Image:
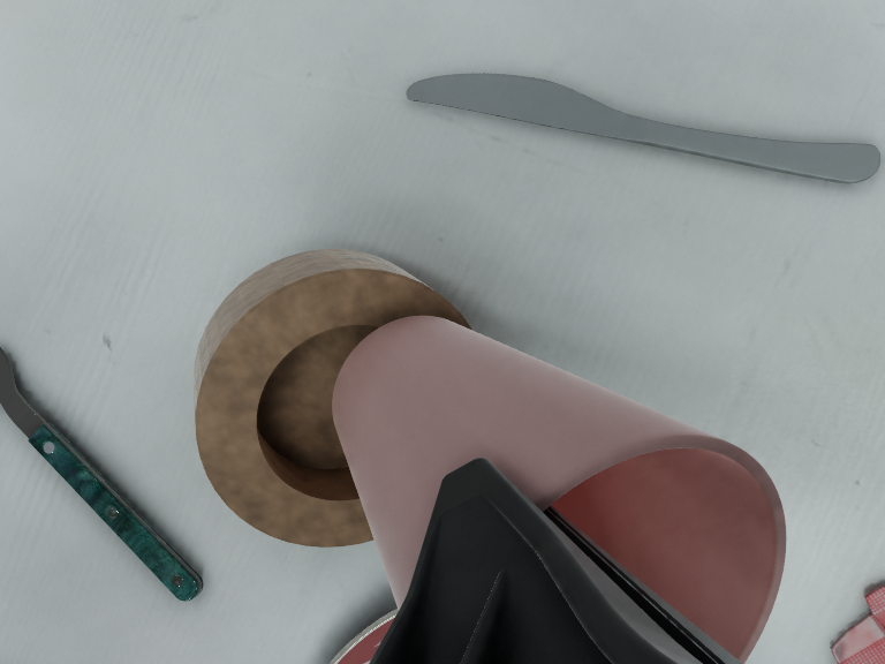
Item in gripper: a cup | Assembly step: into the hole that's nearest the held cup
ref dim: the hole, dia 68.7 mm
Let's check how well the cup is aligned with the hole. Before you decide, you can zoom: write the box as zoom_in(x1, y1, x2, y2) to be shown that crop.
zoom_in(110, 174, 600, 664)
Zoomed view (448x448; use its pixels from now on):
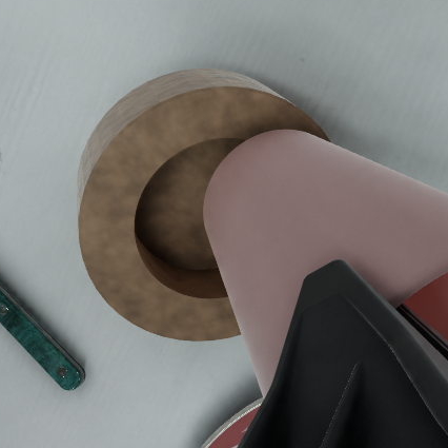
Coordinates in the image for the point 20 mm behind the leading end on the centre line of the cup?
(295, 221)
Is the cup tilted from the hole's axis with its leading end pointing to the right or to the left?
left
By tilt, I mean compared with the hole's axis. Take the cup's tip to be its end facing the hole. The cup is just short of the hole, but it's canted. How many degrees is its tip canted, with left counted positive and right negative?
+3°
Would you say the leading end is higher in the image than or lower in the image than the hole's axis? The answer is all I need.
higher
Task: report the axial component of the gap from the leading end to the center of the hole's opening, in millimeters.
4.2
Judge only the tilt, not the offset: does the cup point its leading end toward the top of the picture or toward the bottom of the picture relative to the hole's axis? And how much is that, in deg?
2° up
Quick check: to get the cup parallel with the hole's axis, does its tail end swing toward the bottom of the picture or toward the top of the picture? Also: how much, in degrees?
2° up
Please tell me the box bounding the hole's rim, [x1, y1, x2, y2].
[134, 138, 302, 298]
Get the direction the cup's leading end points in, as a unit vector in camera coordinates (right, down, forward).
[-0.40, -0.31, 0.87]
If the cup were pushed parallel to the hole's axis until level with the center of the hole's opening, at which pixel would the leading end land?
(272, 197)
